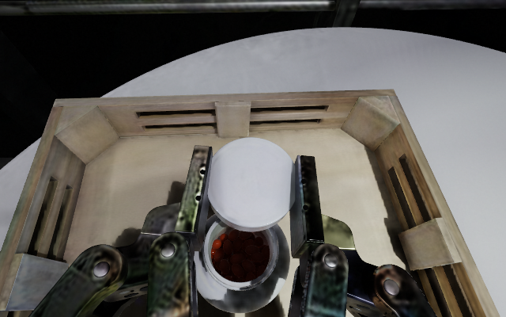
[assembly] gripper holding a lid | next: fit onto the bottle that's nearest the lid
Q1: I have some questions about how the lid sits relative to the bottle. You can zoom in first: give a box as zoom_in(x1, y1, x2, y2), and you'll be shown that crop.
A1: zoom_in(90, 27, 380, 317)
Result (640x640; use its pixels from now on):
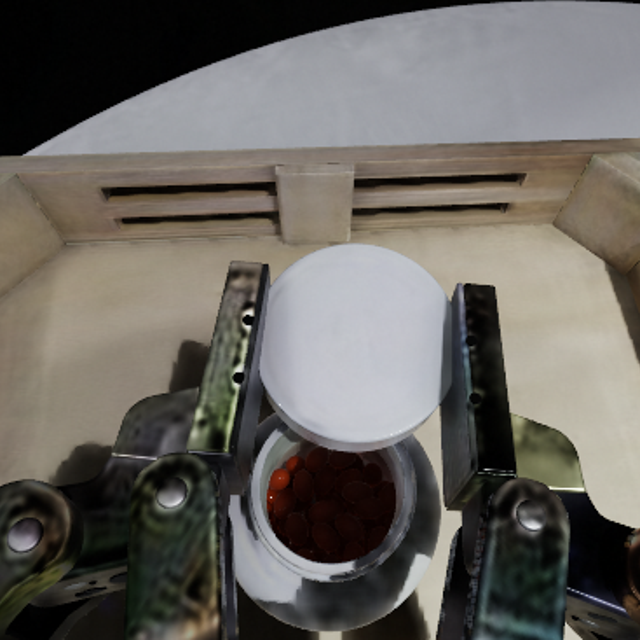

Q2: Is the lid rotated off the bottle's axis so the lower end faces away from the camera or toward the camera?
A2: away

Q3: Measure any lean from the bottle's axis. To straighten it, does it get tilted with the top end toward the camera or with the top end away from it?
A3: Top away

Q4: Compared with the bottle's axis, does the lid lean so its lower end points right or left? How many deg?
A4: left, 1°

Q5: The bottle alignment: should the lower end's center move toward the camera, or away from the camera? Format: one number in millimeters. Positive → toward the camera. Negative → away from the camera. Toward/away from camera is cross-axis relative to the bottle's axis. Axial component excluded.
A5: 23.0

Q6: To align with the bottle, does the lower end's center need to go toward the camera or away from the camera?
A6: toward
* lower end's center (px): (354, 353)
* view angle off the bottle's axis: 11°
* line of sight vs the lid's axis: 17°
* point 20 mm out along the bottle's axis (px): (334, 460)

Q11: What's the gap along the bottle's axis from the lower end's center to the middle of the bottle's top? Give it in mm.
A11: Unclear when looking along the axis: roughly 10 to 24 mm. A look from the side would help.
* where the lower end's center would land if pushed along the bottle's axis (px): (351, 380)
